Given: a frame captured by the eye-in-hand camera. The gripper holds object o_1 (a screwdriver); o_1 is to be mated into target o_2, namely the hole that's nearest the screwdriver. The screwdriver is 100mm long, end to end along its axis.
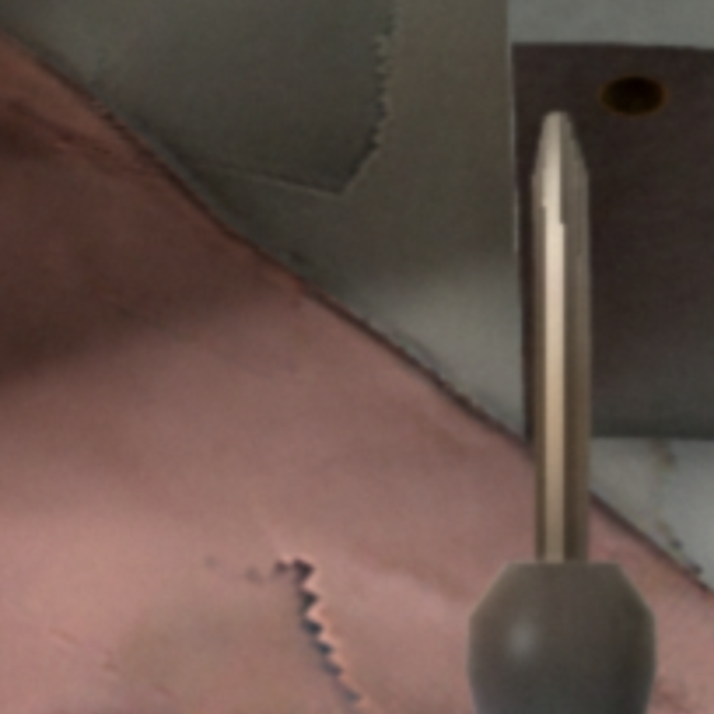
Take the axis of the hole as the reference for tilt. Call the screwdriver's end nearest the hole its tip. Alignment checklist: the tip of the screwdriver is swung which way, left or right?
right

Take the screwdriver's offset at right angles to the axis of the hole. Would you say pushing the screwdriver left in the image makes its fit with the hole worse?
Yes

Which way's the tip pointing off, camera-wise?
Toward the camera.

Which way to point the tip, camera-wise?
Away from the camera.
